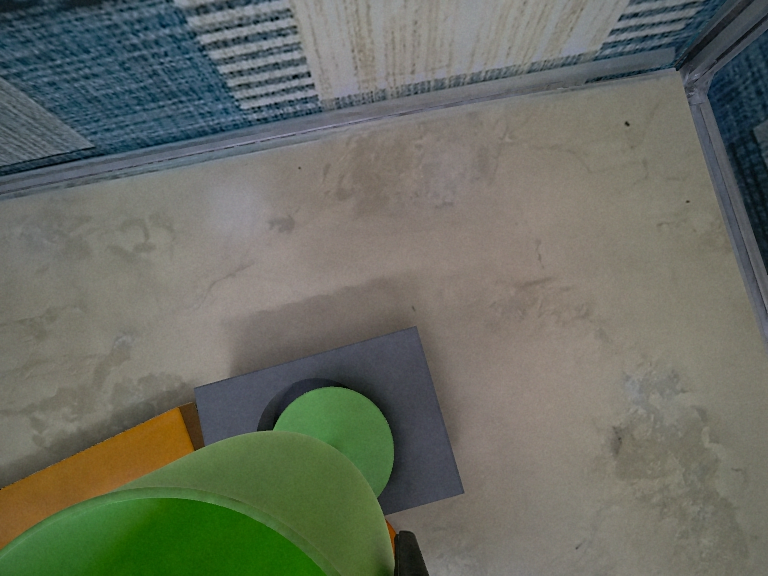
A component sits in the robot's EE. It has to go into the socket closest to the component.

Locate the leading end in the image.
(331, 450)
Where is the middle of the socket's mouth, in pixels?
(315, 439)
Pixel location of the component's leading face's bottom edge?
(330, 518)
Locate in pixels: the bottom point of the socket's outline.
(313, 504)
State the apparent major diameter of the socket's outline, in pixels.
127
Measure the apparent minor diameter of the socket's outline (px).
119
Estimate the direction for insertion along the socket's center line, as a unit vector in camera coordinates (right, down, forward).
[0.03, 0.13, 0.99]
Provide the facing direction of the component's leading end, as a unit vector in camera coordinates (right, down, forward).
[0.03, 0.15, 0.99]
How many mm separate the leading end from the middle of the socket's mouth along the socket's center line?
12.5 mm
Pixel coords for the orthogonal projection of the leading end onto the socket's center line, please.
(310, 445)
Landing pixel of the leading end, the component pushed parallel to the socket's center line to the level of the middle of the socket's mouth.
(335, 444)
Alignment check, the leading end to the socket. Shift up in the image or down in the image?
Up
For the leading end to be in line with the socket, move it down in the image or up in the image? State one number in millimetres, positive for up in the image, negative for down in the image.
2.8
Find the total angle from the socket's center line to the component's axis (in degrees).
0.8
